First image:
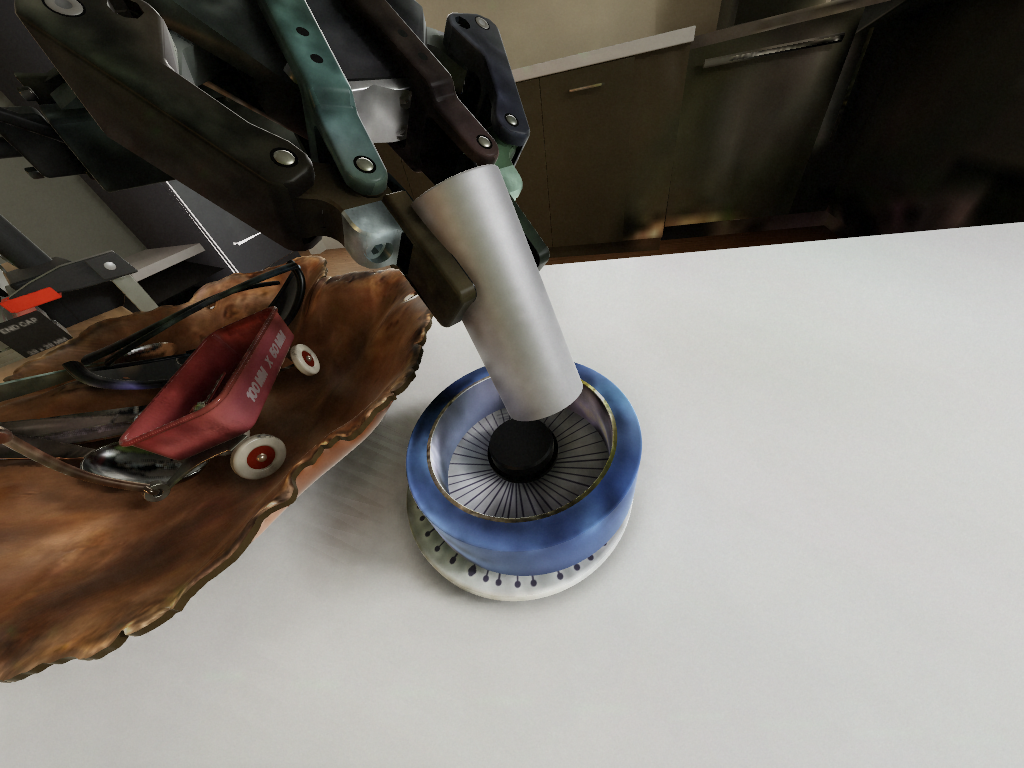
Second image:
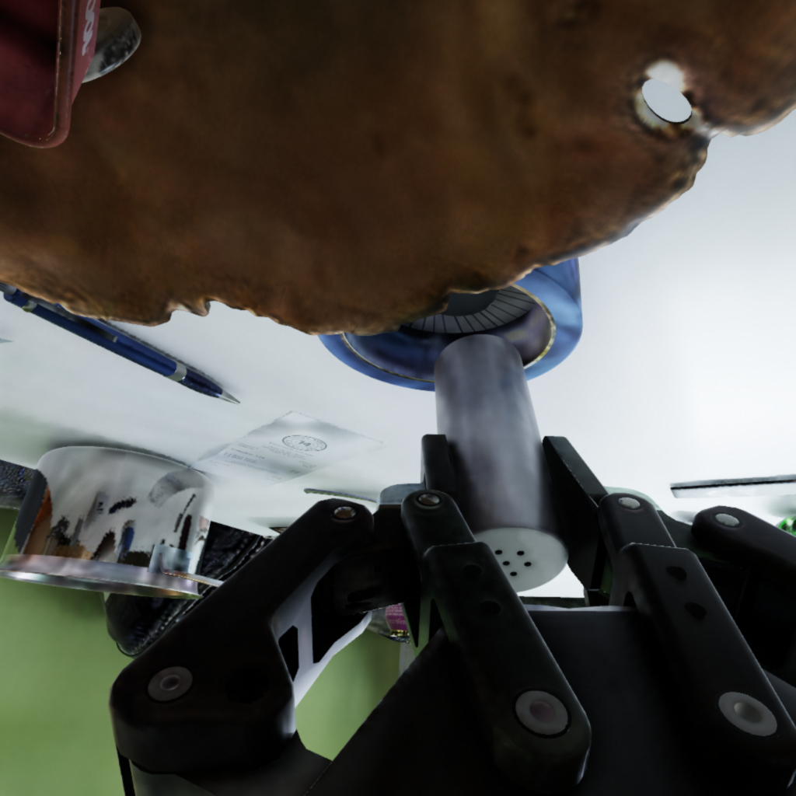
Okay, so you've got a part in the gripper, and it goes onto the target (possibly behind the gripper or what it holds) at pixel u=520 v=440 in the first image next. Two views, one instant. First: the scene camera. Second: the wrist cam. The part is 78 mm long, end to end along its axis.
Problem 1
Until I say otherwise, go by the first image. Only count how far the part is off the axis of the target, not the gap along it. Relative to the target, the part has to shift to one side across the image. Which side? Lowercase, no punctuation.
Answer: left
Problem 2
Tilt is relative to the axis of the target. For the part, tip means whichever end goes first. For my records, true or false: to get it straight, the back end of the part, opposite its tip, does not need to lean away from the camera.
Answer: True
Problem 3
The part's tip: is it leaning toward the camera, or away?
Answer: toward
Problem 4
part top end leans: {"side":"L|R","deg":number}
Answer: {"side":"L","deg":13}
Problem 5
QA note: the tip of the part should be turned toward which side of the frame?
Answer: Left
